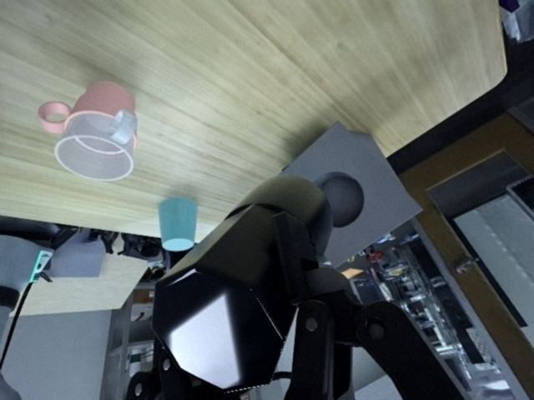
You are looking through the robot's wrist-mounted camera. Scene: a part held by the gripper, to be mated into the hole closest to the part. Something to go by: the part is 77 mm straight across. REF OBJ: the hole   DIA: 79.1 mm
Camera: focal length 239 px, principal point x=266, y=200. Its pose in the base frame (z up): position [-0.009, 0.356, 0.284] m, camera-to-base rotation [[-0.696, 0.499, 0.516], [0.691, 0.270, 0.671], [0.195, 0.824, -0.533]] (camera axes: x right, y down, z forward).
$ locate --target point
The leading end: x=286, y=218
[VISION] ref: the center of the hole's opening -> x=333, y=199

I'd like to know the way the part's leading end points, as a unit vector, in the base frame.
[0.16, 0.75, -0.64]
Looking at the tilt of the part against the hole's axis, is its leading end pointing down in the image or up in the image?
Up
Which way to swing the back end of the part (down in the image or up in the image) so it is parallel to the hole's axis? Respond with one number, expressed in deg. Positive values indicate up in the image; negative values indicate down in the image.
19.0
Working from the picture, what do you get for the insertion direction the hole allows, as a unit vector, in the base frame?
[0.16, 0.94, -0.31]
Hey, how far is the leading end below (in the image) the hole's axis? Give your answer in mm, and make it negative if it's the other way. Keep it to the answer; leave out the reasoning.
28.0
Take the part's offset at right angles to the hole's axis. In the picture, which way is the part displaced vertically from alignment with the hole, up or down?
Down
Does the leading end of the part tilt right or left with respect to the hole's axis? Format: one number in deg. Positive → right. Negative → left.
-10.0
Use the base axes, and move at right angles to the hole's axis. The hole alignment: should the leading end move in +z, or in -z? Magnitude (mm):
-z, 21.3 mm
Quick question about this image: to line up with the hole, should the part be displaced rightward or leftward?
It should be displaced rightward.
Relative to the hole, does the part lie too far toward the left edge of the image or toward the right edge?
It lies too far toward the left edge.
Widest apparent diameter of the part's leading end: 90 px
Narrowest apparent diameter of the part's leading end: 83 px
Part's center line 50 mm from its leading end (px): x=271, y=242
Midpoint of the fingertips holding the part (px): x=235, y=238
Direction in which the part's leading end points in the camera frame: [0.29, -0.24, 0.93]
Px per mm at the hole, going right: 0.7
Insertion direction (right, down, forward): [0.47, 0.08, 0.88]
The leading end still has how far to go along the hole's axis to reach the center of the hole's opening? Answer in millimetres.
Can't tell exactly when looking along the axis: about 125 to 161 mm. A look from the side would help.
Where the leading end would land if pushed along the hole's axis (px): x=328, y=219
